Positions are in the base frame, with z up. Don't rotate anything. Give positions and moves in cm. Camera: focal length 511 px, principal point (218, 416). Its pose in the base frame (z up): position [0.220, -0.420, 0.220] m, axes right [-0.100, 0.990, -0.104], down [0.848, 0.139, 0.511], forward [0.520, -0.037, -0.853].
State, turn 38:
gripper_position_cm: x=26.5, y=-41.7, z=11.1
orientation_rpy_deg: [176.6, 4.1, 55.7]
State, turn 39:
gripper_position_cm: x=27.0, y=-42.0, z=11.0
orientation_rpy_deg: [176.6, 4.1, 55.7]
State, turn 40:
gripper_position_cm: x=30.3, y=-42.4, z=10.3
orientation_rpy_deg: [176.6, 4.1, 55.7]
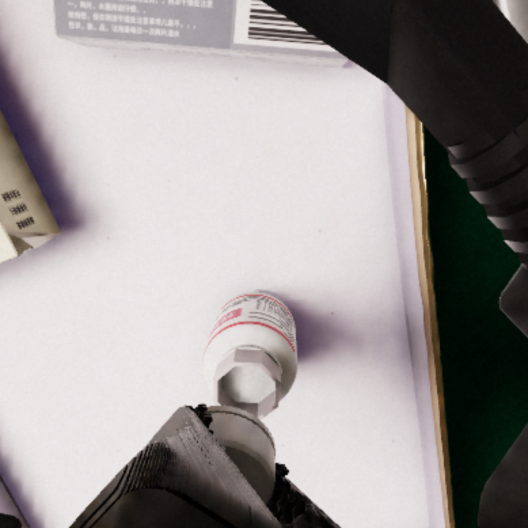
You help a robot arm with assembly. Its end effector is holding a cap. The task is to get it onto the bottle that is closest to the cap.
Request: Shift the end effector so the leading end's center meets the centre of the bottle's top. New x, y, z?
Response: x=30.5, y=-41.9, z=6.5

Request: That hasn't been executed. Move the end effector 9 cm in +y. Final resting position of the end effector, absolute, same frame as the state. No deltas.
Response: x=30.3, y=-33.4, z=10.3

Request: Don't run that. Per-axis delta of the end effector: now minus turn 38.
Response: x=3.8, y=-0.7, z=-0.8
